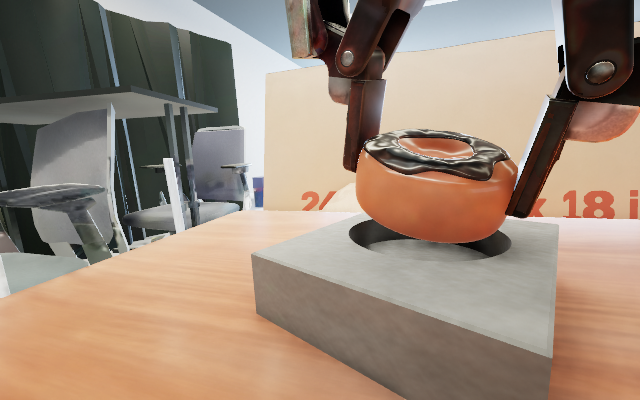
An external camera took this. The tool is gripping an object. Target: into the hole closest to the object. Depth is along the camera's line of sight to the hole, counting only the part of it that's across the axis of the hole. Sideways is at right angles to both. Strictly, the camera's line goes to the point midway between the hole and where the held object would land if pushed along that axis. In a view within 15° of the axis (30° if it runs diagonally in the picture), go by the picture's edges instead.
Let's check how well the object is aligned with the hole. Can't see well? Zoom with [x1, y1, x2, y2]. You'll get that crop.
[310, 80, 620, 390]
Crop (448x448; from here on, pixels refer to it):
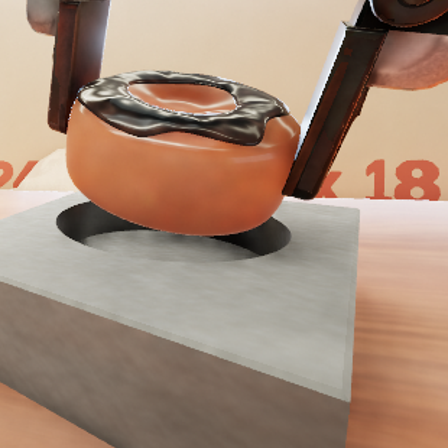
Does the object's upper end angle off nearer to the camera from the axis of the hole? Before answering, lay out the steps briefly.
If it were straight, the object would be seen about 79° from end-on
It's seen about 63° from end-on
Its upper end leans 79 - 63 = 16° nearer to the camera, so its leading end points further from the camera
=> yes
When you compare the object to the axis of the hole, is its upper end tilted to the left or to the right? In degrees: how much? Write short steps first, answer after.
Leading end at [163, 178]
20 mm back along its center line: [178, 115]
If it were straight, that would be at [164, 111]
The difference has a component of 13.8 px to the right
At about 3.79 px/mm, that's 13.8 / 3.79 = 3.6 mm
Its upper end leans asin(3.6 / 20) = 10° that way, so its leading end points to the left
=> right, 10°
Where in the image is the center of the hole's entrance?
[162, 220]
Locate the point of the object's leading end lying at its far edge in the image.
[168, 141]
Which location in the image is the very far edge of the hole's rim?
[162, 195]
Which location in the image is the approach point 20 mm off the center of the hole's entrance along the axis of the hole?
[163, 155]
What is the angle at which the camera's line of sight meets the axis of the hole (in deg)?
73°
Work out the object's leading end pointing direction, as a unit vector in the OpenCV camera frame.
[-0.03, 0.87, 0.49]
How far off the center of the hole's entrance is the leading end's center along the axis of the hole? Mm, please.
13.1 mm
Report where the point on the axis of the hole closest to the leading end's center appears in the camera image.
[163, 178]
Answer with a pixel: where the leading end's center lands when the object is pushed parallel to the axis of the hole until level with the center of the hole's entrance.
[162, 220]
